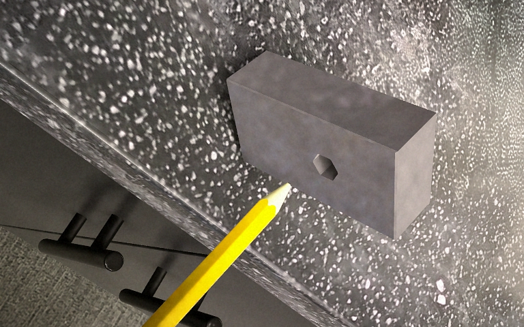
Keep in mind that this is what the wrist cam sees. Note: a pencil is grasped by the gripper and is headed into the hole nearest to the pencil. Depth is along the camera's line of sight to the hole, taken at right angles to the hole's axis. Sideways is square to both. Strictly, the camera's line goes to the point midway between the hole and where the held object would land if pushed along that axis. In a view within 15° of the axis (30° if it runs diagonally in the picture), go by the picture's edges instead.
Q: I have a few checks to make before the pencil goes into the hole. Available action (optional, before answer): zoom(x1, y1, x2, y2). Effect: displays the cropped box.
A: zoom(180, 120, 350, 290)
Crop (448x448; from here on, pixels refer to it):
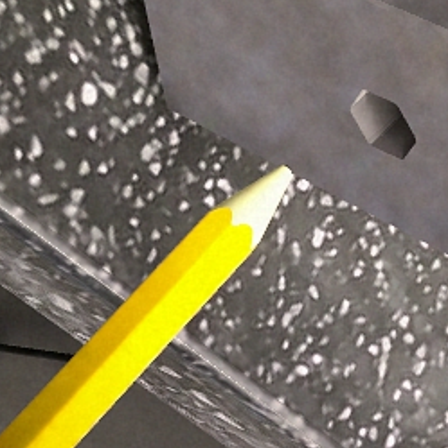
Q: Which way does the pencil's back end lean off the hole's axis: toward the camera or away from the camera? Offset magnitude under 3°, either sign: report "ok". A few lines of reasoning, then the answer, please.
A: If it were straight, the pencil would be seen about 60° from end-on
It's seen about 68° from end-on
Its back end leans 68 - 60 = 8° away from the camera, so its leading end points toward the camera
Answer: away
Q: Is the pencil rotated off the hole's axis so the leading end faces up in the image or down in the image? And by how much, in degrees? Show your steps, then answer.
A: Leading end at [288, 168]
30 mm back along its center line: [125, 345]
If it were straight, that would be at [118, 322]
The difference has a component of 22.0 px down in the image
At about 8.73 px/mm, that's 22.0 / 8.73 = 2.5 mm
Its back end leans asin(2.5 / 30) = 5° that way, so its leading end points up in the image
Answer: 5° up
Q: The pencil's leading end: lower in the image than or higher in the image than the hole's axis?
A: higher
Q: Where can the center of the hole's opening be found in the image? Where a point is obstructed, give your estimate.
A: [382, 124]
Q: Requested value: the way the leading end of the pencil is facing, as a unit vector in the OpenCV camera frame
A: [0.64, -0.67, 0.37]
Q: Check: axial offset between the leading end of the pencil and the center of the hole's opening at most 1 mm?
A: no
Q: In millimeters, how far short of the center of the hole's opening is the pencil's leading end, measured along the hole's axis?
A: 14.8 mm
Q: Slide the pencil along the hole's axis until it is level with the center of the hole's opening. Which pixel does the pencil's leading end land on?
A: [363, 101]
